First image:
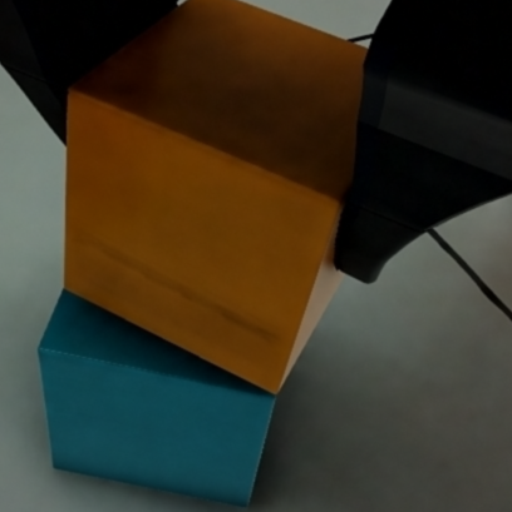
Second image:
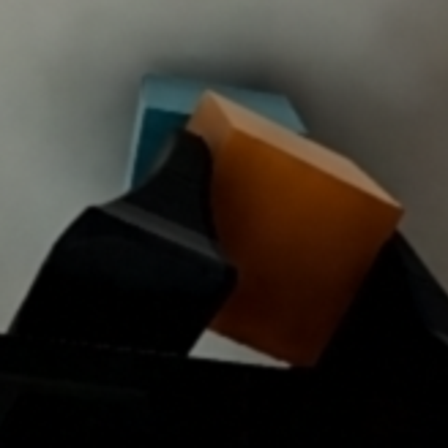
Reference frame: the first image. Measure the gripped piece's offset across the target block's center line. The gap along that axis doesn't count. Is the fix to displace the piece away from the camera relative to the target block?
No
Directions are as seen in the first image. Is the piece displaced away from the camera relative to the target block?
Yes
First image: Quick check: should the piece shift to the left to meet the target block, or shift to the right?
It should shift to the left.
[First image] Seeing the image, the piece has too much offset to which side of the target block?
The right
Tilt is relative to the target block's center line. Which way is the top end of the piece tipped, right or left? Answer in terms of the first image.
It's tipped right.
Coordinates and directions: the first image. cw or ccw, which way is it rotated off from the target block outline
cw
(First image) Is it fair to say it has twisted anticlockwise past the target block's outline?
No
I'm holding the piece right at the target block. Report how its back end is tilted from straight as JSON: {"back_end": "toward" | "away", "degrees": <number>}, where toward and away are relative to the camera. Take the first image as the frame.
{"back_end": "away", "degrees": 3}
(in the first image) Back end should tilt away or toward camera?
toward
